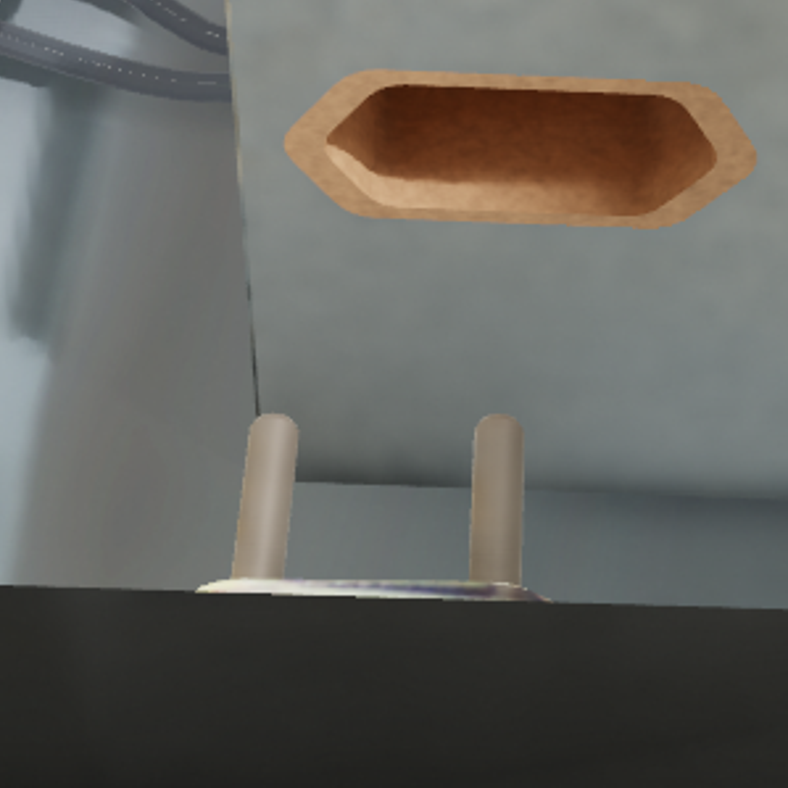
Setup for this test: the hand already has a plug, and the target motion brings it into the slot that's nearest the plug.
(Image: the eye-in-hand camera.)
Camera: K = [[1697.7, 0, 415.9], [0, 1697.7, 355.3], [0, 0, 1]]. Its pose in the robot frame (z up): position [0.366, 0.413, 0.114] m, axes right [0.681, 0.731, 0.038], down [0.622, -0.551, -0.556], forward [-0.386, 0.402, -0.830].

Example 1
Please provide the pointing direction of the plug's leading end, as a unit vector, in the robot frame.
[-0.69, 0.72, 0.01]
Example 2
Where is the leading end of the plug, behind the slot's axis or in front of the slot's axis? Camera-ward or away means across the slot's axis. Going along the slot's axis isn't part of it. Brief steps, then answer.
Leading end at (387, 419), slot at (520, 153)
Gap along the axis ≈ 31.2 mm
Pushed straight in, it lands at (396, 148)
Its miss has a component of 4.5 px toward the viewer
Scale that way ≈ 6.7 px/mm
Offset = 4.5 / 6.7 = 0.7 mm
Final answer: in front
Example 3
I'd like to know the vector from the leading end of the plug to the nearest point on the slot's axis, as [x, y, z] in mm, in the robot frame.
[8.5, 8.8, 0.0]
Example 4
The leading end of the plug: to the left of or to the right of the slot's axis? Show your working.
Leading end at (387, 419), slot at (520, 153)
Gap along the axis ≈ 31.2 mm
Pushed straight in, it lands at (396, 148)
Its miss has a component of 124.7 px to the left
Scale that way ≈ 10.19 px/mm
Offset = 124.7 / 10.19 = 12.2 mm
Final answer: left
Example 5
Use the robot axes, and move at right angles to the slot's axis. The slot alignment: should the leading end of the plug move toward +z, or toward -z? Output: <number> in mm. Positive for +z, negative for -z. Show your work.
Move to the right ≈ 12.2 mm, along [0.69, 0.72, 0.05]
Move away from the viewer ≈ 0.7 mm, along [0.04, 0.04, -1.00]
z: 12.2 × 0.05 + 0.7 × -1.0 = -0.1 mm
Final answer: -0.1
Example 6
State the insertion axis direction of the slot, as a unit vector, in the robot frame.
[-0.72, 0.70, 0.00]
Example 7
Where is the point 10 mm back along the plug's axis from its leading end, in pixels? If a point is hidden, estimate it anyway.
(379, 520)
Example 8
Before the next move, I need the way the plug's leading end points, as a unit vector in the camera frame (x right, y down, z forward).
[0.05, -0.83, 0.55]
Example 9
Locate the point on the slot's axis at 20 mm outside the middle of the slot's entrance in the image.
(524, 320)
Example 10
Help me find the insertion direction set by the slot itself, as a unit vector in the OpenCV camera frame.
[0.02, -0.83, 0.56]
